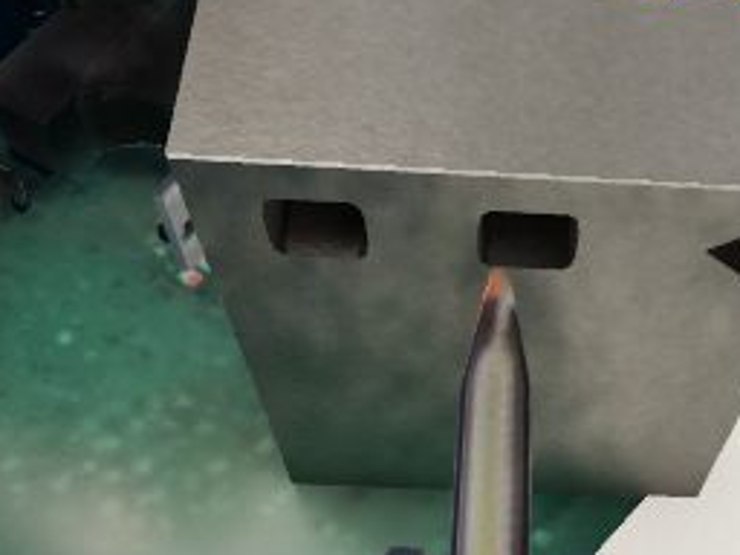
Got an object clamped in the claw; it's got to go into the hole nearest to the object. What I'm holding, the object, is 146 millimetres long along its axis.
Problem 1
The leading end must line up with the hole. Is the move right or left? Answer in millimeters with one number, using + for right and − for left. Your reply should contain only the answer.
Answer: 4.0
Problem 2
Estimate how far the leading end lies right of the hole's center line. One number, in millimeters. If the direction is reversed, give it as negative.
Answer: -4.0
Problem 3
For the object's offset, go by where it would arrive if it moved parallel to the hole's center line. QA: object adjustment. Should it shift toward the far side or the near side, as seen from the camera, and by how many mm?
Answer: Far side, 6.2 mm
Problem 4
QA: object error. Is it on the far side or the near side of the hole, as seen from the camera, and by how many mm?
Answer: Near side, 6.2 mm
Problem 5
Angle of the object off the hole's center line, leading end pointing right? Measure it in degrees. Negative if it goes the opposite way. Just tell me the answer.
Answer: 0
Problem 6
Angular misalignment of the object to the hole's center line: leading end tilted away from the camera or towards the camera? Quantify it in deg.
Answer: Towards, 2 deg
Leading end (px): (500, 272)
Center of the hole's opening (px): (527, 241)
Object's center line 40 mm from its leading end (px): (490, 521)
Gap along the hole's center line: 12.6 mm
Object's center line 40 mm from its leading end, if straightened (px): (492, 517)
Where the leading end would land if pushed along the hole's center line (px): (502, 205)
